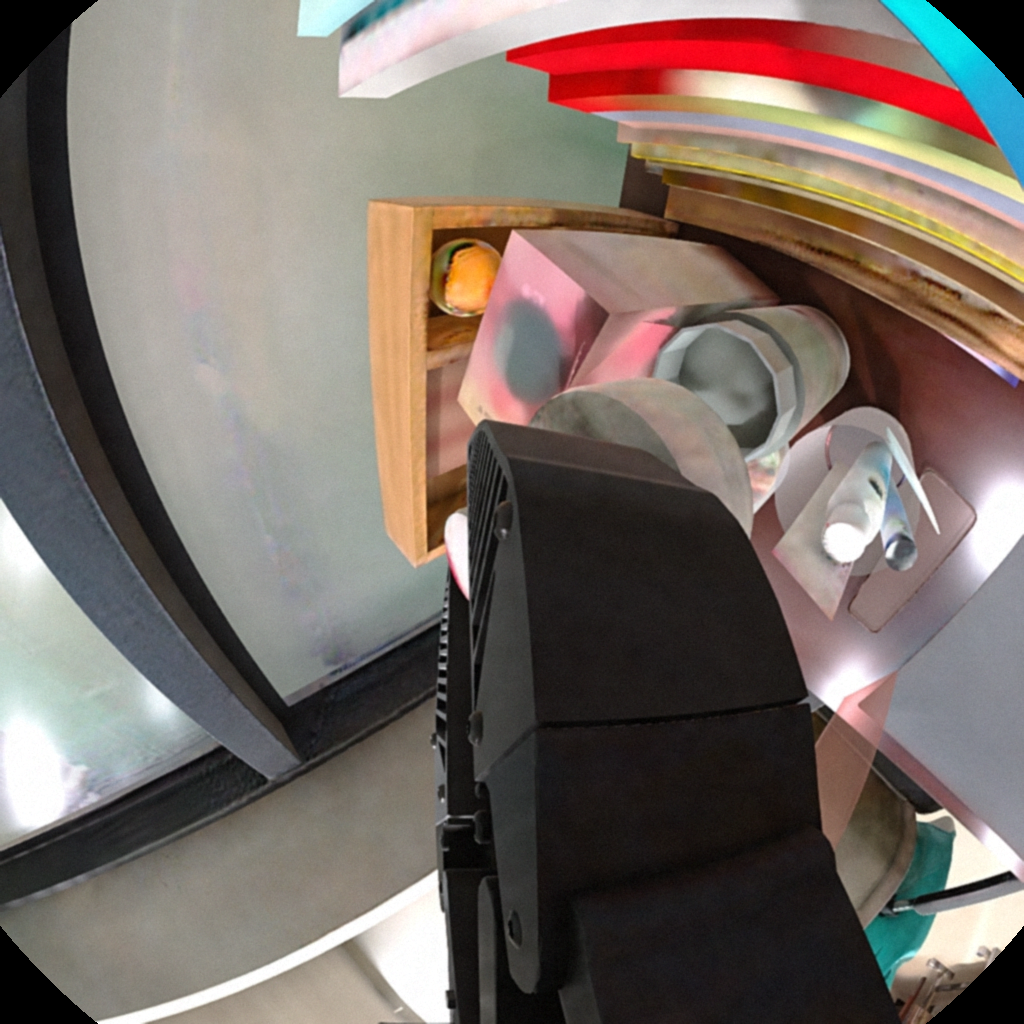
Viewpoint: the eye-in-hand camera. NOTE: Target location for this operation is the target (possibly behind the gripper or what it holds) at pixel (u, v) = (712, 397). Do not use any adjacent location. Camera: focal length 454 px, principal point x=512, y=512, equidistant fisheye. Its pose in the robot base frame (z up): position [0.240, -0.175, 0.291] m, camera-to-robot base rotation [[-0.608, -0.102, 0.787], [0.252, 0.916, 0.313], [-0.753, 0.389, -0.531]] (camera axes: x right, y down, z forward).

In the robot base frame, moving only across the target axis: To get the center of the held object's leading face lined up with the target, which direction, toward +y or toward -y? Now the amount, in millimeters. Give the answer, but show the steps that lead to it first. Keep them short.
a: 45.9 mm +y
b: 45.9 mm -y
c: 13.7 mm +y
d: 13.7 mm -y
Move toward the bottom of the picture ≈ -16.2 mm, along [-0.42, 0.91, 0.00]
Move further from the camera ≈ 2.4 mm, along [0.91, 0.42, 0.00]
y: -16.2 × 0.91 + 2.4 × 0.42 = -13.7 mm
Answer: d
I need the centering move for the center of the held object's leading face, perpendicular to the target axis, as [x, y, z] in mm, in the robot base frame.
[9.0, -13.7, 0.0]
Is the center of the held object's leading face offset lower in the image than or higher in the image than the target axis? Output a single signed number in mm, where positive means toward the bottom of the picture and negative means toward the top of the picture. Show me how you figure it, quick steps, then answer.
Leading end at x=649, y=494, target at x=712, y=397
Gap along the axis ≈ 60.6 mm
Pushed straight on, it lands at x=738, y=433
Its miss has a component of 44.7 px toward the bottom of the picture
Scale that way ≈ 2.76 px/mm
Offset = 44.7 / 2.76 = 16.2 mm
Answer: +16.2
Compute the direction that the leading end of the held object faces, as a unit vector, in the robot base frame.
[-0.05, 0.13, -0.99]
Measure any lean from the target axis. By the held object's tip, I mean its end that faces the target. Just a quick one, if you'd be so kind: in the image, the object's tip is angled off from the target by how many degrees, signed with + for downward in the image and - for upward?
+8°
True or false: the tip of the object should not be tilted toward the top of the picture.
False
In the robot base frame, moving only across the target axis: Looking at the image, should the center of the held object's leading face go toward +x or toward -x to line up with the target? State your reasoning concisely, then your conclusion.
Move toward the bottom of the picture ≈ -16.2 mm, along [-0.42, 0.91, 0.00]
Move further from the camera ≈ 2.4 mm, along [0.91, 0.42, 0.00]
x: -16.2 × -0.42 + 2.4 × 0.91 = 9.0 mm
Answer: +x
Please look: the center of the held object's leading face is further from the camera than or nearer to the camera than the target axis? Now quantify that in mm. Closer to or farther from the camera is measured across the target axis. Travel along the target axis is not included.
2.4 mm nearer
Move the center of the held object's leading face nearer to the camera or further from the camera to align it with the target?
Further
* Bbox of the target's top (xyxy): [651, 324, 781, 467]
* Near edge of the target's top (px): x=769, y=362
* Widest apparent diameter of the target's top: 148 px
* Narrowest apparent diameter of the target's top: 124 px
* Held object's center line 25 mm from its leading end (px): x=582, y=520
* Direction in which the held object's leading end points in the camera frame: [0.81, -0.26, 0.53]
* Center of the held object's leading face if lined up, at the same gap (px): x=613, y=444
